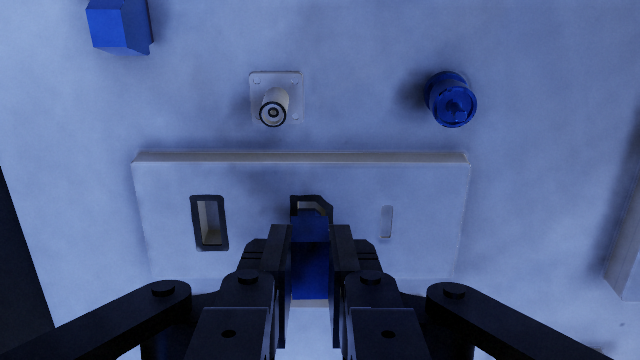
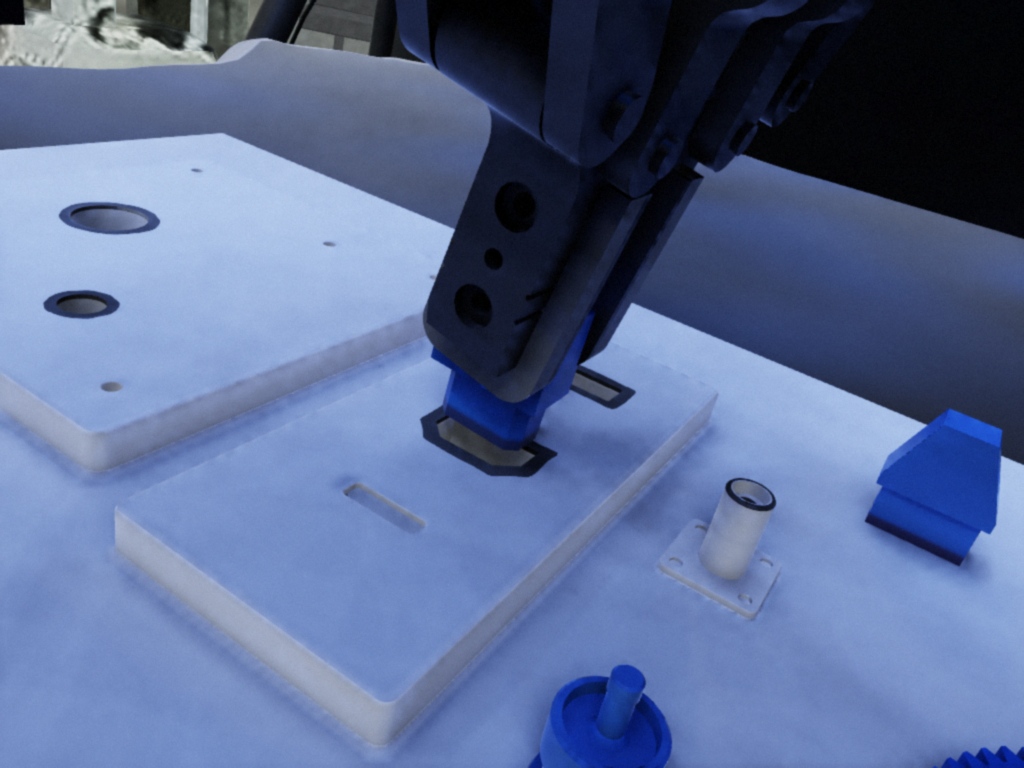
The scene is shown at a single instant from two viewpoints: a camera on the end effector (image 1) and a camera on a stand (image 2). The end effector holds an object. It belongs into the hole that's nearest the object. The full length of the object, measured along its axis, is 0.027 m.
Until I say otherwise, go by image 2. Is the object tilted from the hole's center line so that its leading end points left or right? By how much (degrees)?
Left, 4°
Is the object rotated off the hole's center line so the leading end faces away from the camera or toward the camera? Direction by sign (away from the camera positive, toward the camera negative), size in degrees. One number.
3
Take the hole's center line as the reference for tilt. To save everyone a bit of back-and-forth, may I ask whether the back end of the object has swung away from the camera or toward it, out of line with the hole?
Toward
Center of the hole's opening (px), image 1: [310, 223]
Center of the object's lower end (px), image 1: [309, 228]
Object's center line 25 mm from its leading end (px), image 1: [309, 268]
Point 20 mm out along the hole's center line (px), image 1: [309, 257]
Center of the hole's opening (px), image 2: [481, 439]
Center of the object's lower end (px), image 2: [485, 423]
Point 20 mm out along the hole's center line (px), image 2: [503, 340]
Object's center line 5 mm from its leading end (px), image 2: [492, 400]
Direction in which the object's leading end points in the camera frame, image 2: [-0.26, 0.82, 0.51]
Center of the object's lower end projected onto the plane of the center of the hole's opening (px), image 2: [482, 438]
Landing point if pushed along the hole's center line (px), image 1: [310, 223]
